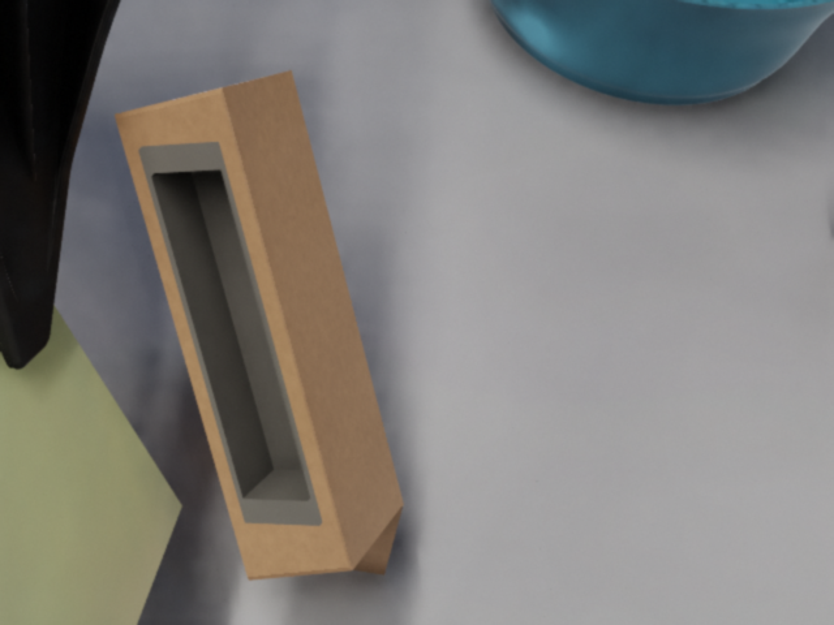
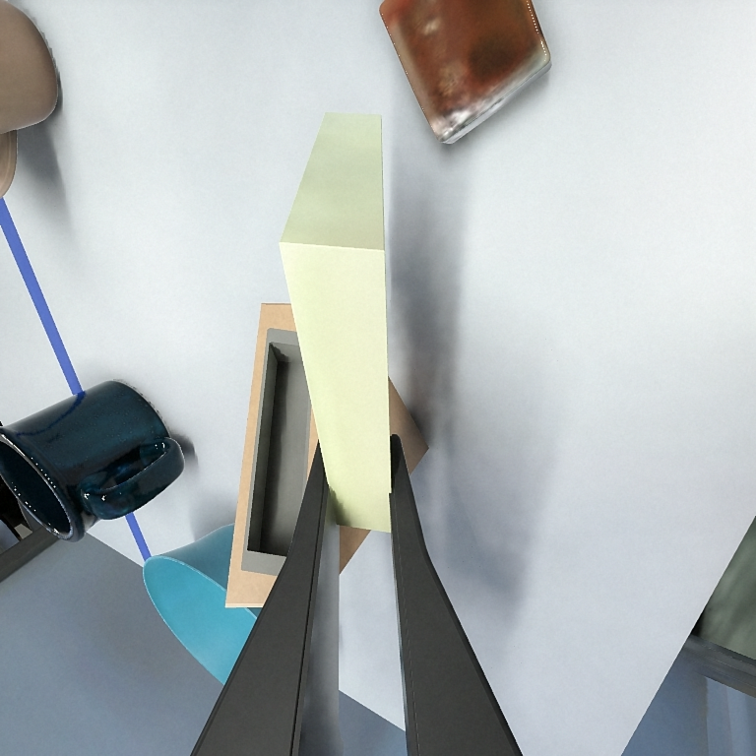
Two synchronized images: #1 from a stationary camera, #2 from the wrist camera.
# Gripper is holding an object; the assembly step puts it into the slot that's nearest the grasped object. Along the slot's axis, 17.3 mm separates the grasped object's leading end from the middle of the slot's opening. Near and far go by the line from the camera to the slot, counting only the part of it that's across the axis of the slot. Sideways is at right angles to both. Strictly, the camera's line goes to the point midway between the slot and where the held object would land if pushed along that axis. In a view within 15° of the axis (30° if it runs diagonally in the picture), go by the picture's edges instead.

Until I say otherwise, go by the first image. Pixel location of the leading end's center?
(76, 389)

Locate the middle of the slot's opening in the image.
(232, 340)

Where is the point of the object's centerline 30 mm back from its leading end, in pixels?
(20, 494)

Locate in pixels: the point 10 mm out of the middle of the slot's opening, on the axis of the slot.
(211, 354)

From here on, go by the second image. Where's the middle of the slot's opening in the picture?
(282, 439)

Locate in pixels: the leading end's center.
(366, 422)

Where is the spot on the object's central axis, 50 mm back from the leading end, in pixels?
(363, 281)

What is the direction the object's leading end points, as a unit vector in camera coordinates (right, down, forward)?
[0.00, 0.74, 0.68]

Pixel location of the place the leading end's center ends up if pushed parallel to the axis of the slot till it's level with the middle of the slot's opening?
(366, 437)

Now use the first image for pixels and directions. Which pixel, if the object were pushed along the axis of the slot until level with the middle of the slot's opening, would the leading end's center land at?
(118, 364)

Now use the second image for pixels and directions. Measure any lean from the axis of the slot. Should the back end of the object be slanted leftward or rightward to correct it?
It should be slanted leftward.

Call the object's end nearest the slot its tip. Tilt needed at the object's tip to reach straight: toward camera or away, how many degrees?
Away, 23°

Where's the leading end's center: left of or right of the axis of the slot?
right

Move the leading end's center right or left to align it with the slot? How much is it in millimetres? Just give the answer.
left, 27.8 mm

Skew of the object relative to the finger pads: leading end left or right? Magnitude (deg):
left, 2°

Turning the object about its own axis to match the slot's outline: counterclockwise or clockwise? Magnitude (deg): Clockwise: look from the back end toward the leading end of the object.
0°

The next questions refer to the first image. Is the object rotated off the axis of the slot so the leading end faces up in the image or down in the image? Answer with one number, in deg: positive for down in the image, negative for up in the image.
-23

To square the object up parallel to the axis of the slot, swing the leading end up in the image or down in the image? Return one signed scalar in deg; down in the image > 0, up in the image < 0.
23
